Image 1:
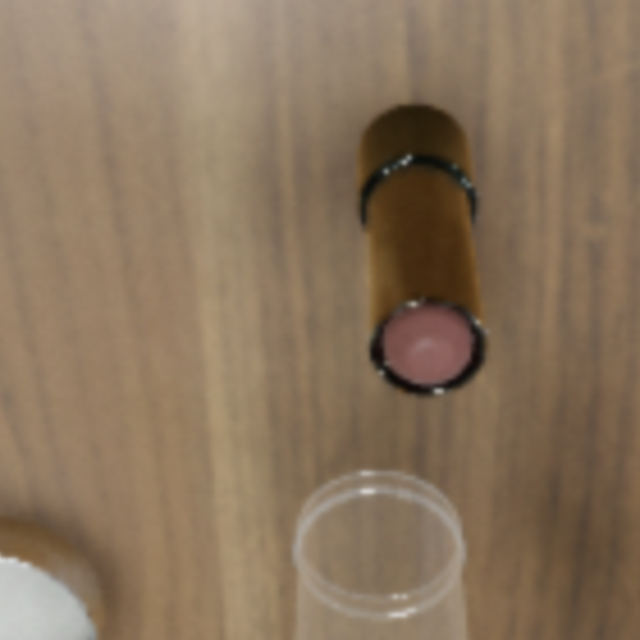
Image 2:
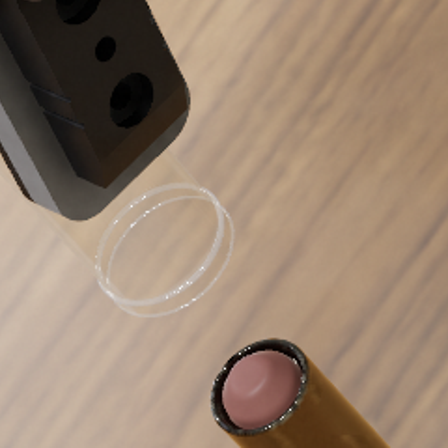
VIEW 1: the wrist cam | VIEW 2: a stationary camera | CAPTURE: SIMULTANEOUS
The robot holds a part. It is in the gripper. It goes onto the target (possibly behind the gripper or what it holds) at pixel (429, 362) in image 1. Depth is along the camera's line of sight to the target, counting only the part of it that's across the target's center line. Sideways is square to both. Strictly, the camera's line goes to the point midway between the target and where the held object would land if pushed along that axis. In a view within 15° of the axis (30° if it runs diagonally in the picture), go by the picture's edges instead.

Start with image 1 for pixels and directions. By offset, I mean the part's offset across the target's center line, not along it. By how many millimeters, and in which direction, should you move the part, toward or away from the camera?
1.3 mm toward the camera
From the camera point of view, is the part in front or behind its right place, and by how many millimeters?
Behind, 1.3 mm
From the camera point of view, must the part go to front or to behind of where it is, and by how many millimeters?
To front, 1.3 mm
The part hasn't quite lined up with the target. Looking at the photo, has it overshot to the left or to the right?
It has overshot to the left.
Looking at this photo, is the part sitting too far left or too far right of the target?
It's sitting too far left.
